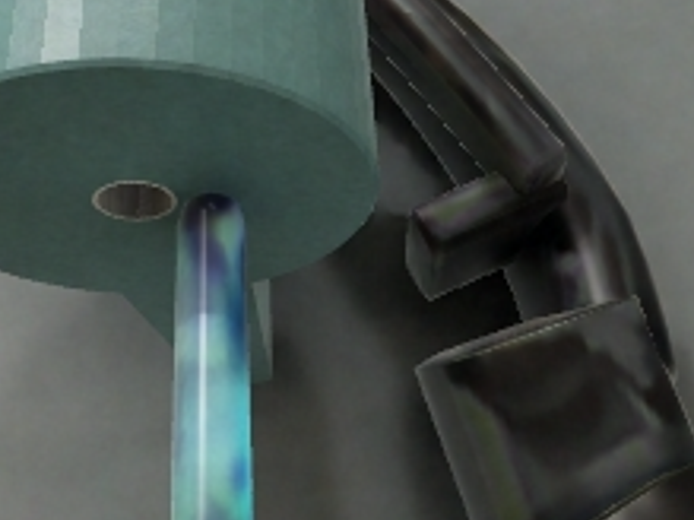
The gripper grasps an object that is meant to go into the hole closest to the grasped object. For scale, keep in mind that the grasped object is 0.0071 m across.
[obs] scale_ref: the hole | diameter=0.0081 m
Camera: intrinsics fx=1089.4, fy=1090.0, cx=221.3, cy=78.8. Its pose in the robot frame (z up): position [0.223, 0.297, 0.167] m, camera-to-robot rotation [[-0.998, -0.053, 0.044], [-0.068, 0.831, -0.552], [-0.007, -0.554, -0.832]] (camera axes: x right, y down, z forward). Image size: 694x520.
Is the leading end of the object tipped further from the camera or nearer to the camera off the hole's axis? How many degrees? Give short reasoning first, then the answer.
Leading end at [211, 206]
20 mm back along its center line: [211, 384]
If it were straight, that would be at [209, 391]
The difference has a component of 6.2 px nearer to the camera
At about 3.33 px/mm, that's 6.2 / 3.33 = 1.9 mm
Its tail end leans asin(1.9 / 20) = 5° that way, so its leading end points further from the camera
Final answer: 5 deg further
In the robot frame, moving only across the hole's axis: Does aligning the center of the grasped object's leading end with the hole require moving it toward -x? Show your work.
Move to the right ≈ -8.2 mm, along [-1.00, -0.07, -0.06]
Move further from the camera ≈ 0.4 mm, along [0.06, 0.00, -1.00]
x: -8.2 × -1.0 + 0.4 × 0.06 = 8.2 mm
Final answer: no
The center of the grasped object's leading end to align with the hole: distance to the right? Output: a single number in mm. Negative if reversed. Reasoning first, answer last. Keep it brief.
Leading end at [211, 206], hole at [135, 201]
Gap along the axis ≈ 0.6 mm
Pushed straight in, it lands at [211, 201]
Its miss has a component of 76.0 px to the right
Scale that way ≈ 9.31 px/mm
Offset = 76.0 / 9.31 = 8.2 mm
Final answer: -8.2
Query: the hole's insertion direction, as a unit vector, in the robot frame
[0.07, -1.00, 0.00]
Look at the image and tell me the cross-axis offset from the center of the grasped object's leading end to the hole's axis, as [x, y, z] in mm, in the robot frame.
[8.1, 0.5, 0.1]
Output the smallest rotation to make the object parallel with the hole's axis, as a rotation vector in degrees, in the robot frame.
[-5, 0, -1]
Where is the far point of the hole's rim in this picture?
[135, 218]
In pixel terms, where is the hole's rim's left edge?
[96, 200]
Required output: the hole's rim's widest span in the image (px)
77
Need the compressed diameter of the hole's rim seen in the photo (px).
35
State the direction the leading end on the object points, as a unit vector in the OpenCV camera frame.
[-0.01, -0.78, 0.63]
